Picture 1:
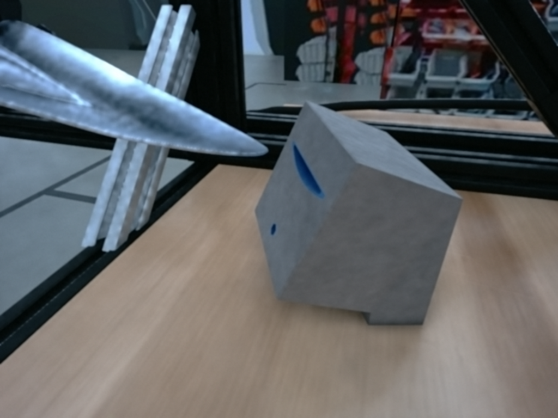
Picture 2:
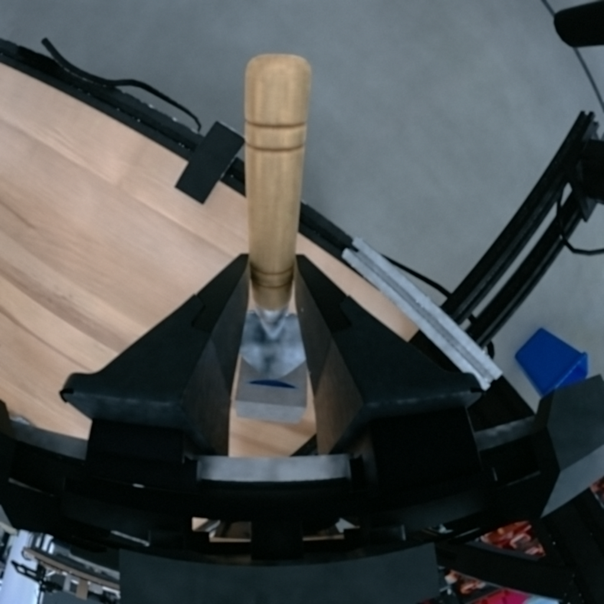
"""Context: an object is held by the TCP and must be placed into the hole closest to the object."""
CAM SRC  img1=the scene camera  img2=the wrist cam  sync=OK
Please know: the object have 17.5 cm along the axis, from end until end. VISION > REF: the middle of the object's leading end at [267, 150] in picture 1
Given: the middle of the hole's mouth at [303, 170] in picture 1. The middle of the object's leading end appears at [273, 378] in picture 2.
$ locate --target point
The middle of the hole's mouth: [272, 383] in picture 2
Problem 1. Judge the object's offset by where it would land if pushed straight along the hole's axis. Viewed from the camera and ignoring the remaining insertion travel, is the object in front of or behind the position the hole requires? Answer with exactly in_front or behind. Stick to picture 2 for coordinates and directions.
in_front
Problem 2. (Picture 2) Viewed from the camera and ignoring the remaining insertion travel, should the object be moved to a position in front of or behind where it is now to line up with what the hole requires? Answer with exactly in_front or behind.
behind
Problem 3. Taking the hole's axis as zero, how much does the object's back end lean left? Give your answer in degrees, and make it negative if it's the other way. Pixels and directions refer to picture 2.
5
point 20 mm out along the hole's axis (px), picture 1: [246, 153]
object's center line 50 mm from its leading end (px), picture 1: [79, 97]
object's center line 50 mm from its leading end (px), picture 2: [272, 337]
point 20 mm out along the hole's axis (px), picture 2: [275, 370]
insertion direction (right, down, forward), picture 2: [-0.17, 0.63, 0.75]
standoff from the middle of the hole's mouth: 14 mm
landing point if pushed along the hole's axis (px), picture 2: [271, 387]
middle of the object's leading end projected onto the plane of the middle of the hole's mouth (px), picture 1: [308, 163]
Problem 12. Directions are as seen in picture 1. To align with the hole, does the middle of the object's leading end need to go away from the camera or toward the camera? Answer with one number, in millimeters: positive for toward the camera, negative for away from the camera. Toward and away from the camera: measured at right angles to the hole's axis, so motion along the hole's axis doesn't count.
-2
